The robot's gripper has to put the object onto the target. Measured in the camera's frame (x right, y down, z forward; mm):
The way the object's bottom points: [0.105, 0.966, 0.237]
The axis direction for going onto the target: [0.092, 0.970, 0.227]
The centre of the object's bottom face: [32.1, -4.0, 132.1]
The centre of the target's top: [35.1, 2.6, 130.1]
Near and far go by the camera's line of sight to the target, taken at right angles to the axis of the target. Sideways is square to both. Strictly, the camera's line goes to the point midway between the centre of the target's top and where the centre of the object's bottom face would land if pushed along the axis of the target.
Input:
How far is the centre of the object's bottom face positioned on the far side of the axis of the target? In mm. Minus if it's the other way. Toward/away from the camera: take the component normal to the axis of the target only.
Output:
+2.8
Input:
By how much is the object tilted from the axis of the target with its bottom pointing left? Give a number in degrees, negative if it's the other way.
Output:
-1
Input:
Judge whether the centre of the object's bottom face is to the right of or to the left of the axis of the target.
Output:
left
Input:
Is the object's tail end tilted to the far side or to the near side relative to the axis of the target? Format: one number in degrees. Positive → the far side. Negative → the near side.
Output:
-1
